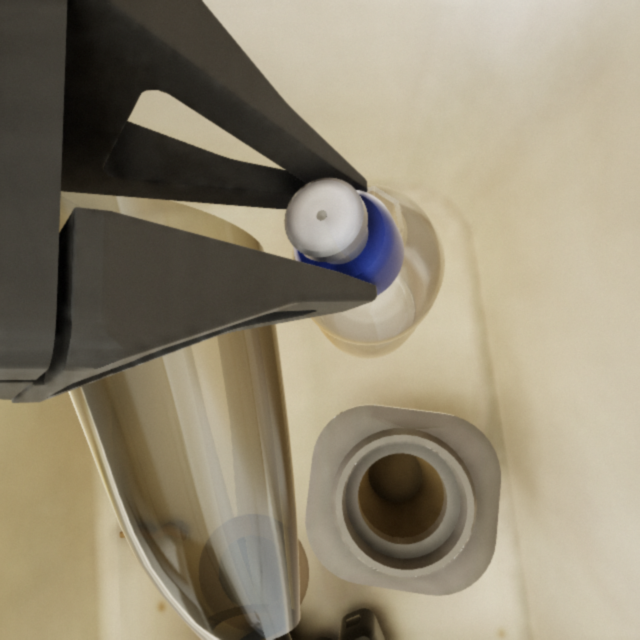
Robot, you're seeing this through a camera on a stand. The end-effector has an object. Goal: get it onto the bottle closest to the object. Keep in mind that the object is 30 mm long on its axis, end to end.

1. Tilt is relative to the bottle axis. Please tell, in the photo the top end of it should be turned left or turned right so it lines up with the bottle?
right
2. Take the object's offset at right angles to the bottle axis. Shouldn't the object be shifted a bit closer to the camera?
No
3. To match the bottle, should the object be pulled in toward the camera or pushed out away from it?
Pushed out
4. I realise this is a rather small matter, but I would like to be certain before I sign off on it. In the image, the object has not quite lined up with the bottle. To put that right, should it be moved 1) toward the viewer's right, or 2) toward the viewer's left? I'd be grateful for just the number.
1
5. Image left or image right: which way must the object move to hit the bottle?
Image right
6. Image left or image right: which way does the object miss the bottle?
Image left
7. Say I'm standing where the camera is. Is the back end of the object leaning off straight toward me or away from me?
Away
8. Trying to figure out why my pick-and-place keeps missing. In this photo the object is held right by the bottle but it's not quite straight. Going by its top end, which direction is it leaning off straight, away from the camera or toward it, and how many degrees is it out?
Away from the camera, 4°
